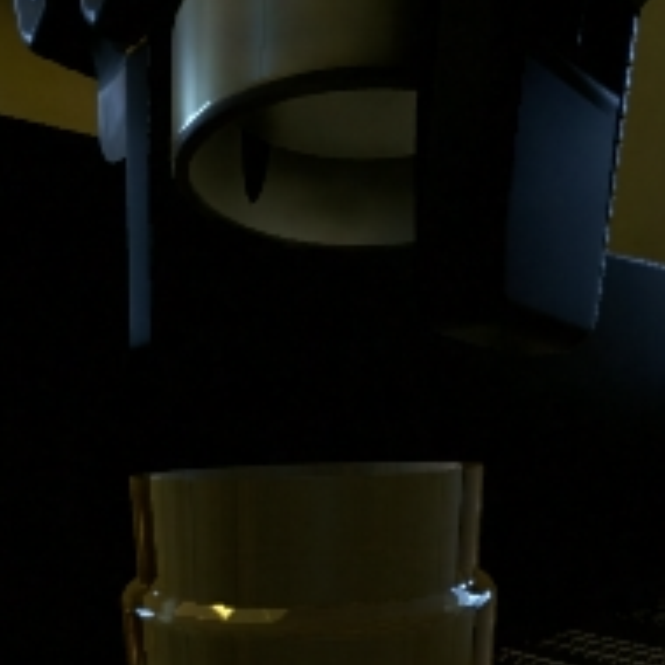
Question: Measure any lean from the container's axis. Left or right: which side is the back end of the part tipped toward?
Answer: Right

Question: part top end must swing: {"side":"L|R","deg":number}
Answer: {"side":"L","deg":4}

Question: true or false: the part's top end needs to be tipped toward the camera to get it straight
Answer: true

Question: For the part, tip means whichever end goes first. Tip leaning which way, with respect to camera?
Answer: Toward the camera.

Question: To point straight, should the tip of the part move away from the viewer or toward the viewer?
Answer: away

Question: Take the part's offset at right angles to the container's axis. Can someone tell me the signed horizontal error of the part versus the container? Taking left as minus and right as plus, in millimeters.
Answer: +6.9 mm

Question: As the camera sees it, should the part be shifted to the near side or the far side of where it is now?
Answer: the near side

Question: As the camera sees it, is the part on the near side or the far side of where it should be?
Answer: the far side
